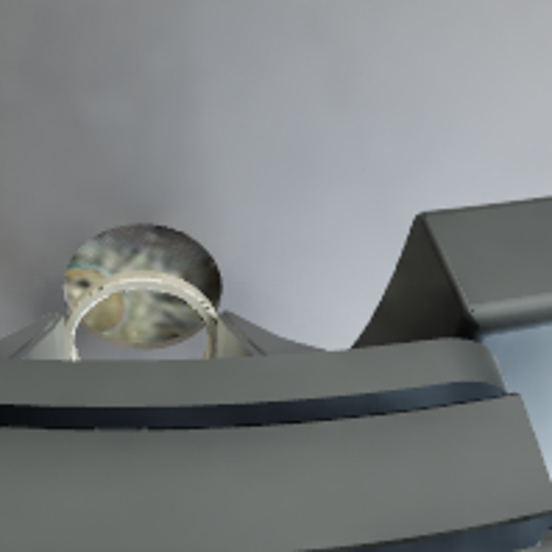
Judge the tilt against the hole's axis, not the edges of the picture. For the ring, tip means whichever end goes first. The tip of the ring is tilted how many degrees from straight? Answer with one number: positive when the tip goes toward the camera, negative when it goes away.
-5°

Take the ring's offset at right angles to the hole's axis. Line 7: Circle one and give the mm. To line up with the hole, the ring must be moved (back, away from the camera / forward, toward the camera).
Forward, toward the camera, 8.0 mm
